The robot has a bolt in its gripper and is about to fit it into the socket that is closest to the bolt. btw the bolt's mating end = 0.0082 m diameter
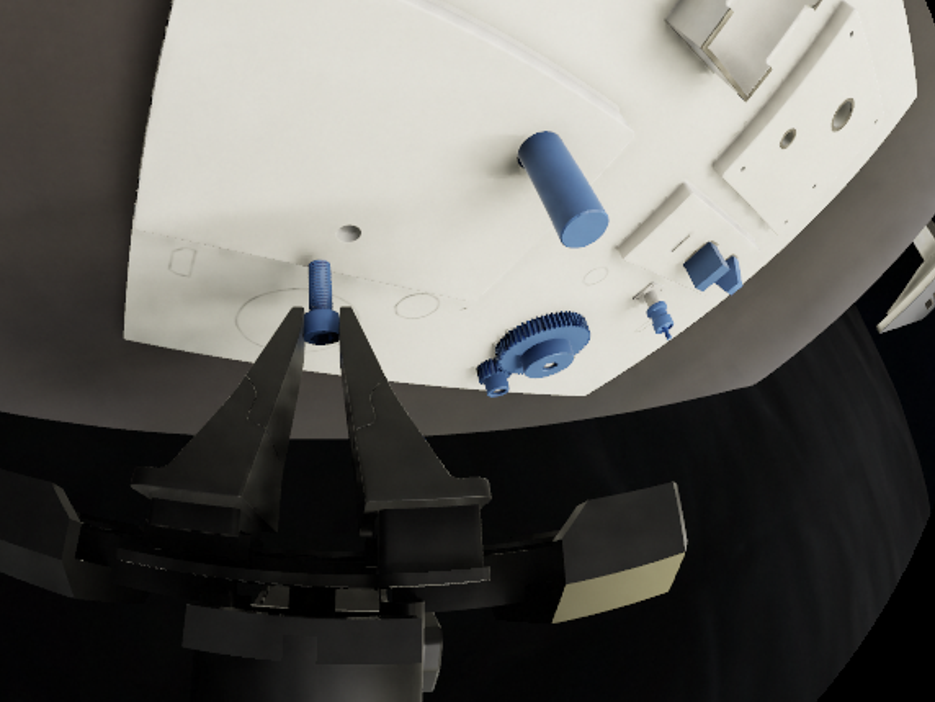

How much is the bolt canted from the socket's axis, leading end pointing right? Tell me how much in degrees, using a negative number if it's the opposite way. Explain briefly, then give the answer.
Leading end at (319, 265)
20 mm back along its center line: (321, 316)
If it were straight, that would be at (321, 312)
The difference has a component of 1.1 px left
At about 2.98 px/mm, that's 1.1 / 2.98 = 0.4 mm
Its rear end leans asin(0.4 / 20) = 1° that way, so its leading end points right
=> 1
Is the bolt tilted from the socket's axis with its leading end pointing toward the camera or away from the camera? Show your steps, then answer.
If it were straight, the bolt would be seen about 51° from end-on
It's seen about 58° from end-on
Its rear end leans 58 - 51 = 7° away from the camera, so its leading end points toward the camera
=> Toward
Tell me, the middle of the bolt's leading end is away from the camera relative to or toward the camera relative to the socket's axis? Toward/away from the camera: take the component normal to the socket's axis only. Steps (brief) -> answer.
Leading end at (319, 265), socket at (348, 234)
Gap along the axis ≈ 7.9 mm
Pushed straight in, it lands at (318, 248)
Its miss has a component of 12.4 px away from the camera
Scale that way ≈ 1.82 px/mm
Offset = 12.4 / 1.82 = 6.8 mm
=> Away
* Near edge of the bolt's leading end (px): (318, 259)
